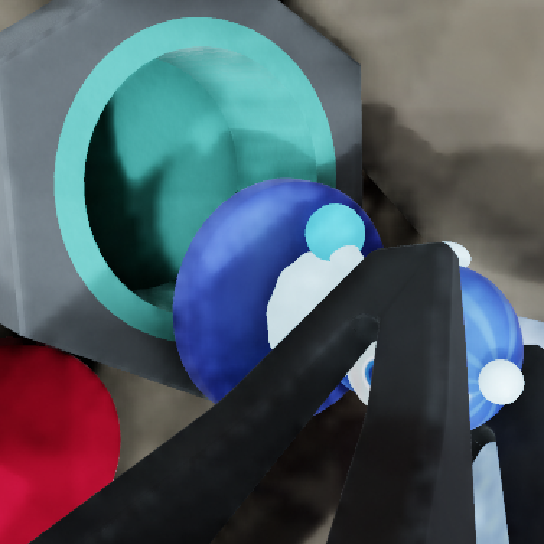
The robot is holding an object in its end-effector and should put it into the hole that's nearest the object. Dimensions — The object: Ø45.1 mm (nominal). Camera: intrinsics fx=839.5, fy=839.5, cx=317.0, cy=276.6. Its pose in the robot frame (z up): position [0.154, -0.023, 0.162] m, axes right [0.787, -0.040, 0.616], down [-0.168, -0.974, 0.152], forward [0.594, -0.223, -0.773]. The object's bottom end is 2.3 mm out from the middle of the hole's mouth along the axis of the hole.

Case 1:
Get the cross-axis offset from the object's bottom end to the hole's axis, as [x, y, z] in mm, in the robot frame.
[-11.5, 22.5, 0.0]

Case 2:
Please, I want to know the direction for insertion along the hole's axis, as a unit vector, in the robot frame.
[0.00, 0.00, -1.00]

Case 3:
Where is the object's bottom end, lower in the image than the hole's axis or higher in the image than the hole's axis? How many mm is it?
lower, 18 mm

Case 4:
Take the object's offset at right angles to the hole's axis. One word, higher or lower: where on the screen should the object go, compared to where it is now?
higher

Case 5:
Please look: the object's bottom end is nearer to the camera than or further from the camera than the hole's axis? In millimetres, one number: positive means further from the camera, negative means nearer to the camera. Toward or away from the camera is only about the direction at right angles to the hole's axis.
18

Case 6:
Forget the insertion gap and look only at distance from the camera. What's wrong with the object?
Too far from the camera.

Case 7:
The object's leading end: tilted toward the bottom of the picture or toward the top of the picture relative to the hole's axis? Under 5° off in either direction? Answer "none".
none

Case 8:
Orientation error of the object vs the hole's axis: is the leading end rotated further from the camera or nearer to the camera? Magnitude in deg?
0°

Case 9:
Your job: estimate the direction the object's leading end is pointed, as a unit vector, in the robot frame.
[0.00, 0.01, -1.00]
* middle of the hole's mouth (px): [211, 184]
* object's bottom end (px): [279, 299]
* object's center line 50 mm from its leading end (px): [485, 364]
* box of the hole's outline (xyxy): [84, 46, 316, 315]
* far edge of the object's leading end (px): [366, 314]
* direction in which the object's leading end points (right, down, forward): [-0.61, -0.16, 0.77]
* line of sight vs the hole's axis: 31°
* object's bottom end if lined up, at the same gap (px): [218, 185]
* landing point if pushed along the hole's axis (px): [272, 297]
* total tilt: 1°
